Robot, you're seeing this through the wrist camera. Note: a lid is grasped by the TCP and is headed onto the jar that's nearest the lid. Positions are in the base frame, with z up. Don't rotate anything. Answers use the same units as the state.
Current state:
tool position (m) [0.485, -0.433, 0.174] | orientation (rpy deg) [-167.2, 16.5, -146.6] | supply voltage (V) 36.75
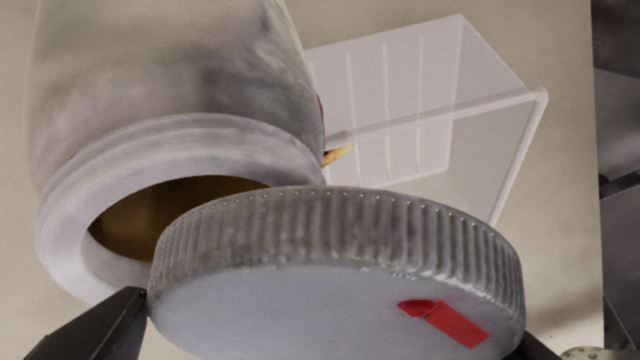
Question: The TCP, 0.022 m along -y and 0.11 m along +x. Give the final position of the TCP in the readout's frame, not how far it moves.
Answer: [0.595, -0.455, 0.174]
